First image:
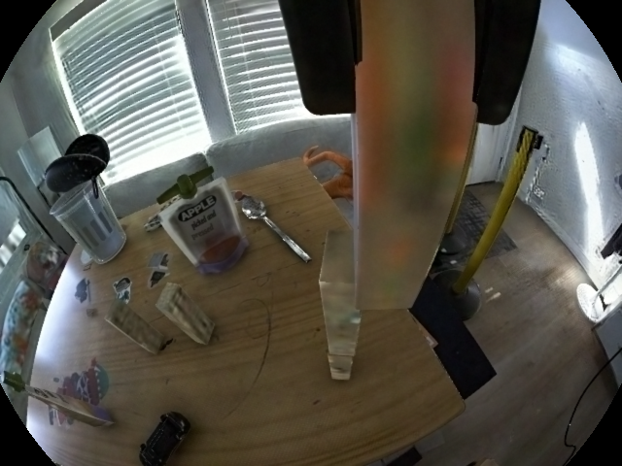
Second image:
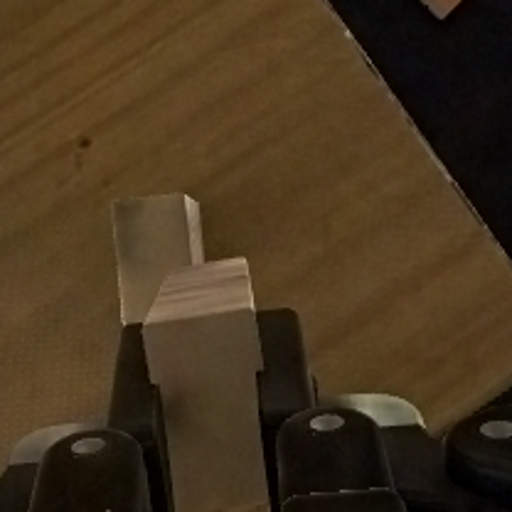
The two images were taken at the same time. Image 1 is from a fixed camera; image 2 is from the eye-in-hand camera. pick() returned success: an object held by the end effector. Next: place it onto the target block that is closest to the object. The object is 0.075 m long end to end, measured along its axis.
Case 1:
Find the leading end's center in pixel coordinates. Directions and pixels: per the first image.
(380, 270)
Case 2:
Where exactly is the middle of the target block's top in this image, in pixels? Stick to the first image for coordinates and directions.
(344, 253)
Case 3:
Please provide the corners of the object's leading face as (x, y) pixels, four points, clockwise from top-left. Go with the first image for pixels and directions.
(353, 238), (399, 237), (412, 308), (354, 310)
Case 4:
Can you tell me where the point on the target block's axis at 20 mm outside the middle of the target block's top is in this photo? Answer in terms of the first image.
(342, 208)
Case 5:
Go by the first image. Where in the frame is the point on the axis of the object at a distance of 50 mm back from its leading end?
(400, 75)
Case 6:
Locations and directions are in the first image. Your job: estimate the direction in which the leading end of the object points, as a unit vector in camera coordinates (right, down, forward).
[0.12, 0.70, 0.71]
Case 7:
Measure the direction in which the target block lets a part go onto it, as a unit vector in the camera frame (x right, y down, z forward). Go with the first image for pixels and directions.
[0.12, 0.72, 0.68]
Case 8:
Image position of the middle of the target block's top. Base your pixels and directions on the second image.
(153, 259)
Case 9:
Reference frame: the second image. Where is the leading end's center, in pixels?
(218, 328)
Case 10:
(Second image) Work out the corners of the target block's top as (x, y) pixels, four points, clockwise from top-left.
(109, 199), (184, 191), (198, 320), (122, 327)
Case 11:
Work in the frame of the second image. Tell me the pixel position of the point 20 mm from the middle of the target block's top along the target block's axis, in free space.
(146, 264)
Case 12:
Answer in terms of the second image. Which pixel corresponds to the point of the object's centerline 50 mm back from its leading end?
(217, 373)
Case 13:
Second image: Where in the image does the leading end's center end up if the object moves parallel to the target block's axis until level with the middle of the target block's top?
(218, 323)
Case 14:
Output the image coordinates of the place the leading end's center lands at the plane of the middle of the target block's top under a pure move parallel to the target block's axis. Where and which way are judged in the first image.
(377, 287)
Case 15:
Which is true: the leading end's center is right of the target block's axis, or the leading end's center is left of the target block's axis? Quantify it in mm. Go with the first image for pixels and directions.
right, 11.7 mm
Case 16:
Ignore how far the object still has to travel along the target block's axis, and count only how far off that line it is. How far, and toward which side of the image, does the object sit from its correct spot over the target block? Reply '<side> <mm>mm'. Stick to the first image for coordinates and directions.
right 11.7mm
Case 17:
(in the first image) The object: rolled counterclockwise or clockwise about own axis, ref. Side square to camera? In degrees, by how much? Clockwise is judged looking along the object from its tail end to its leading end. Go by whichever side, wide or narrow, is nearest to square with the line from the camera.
counterclockwise, 14°
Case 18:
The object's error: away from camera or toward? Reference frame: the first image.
Toward the camera.
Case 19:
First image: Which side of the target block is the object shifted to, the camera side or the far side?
The camera side, 13.4 mm.
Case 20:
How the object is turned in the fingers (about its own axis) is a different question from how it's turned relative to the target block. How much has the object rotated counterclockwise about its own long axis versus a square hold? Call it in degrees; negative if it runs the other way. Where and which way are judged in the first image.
+3
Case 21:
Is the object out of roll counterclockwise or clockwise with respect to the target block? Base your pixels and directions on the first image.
counterclockwise
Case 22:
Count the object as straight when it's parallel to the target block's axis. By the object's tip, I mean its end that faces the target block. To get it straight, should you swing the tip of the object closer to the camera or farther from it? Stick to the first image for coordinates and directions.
closer
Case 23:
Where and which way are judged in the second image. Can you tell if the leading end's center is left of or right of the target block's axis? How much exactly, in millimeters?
right, 12.7 mm
